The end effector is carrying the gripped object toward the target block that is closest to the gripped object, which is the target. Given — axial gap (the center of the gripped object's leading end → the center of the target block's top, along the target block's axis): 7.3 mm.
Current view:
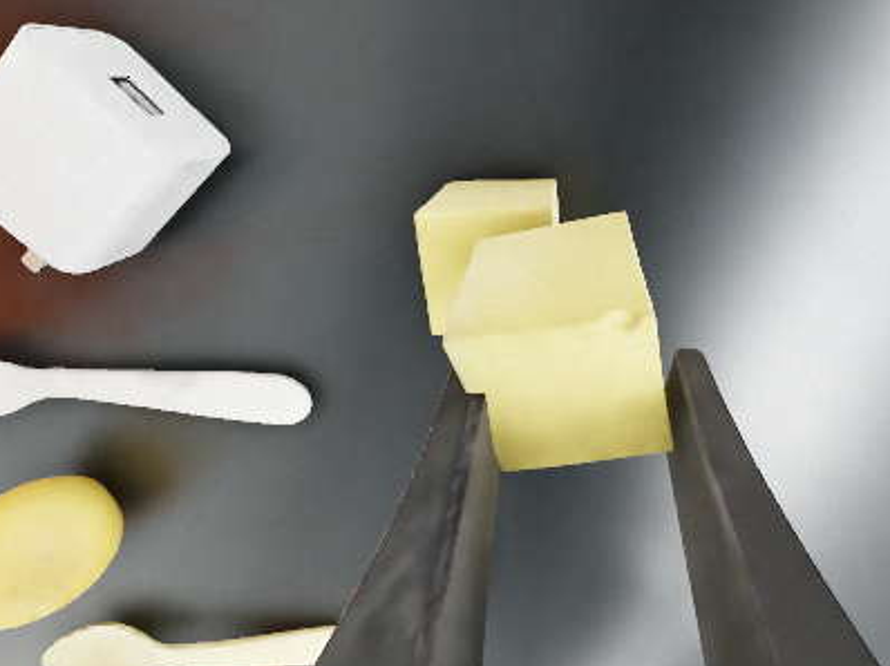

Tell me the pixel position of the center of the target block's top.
(488, 276)
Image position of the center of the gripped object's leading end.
(567, 286)
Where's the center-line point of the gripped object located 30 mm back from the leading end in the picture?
(567, 385)
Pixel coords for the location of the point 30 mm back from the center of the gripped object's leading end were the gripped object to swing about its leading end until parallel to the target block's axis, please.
(564, 356)
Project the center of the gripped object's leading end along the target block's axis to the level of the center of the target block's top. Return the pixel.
(567, 274)
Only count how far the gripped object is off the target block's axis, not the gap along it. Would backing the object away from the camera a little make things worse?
No
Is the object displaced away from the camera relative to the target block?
No
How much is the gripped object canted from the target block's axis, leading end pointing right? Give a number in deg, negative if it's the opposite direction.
-4
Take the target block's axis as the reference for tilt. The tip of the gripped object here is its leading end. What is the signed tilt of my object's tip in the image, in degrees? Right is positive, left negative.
-4°
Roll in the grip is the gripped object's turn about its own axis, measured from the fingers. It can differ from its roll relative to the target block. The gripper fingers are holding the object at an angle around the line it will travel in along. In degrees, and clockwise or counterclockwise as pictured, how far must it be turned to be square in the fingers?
10 degrees, clockwise
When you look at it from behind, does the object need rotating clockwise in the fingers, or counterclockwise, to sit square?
clockwise
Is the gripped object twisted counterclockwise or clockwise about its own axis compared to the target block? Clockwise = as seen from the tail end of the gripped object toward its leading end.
Counterclockwise
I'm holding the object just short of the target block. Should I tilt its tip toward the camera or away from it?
Away from the camera.
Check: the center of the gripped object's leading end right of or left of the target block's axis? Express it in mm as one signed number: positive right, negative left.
19.4
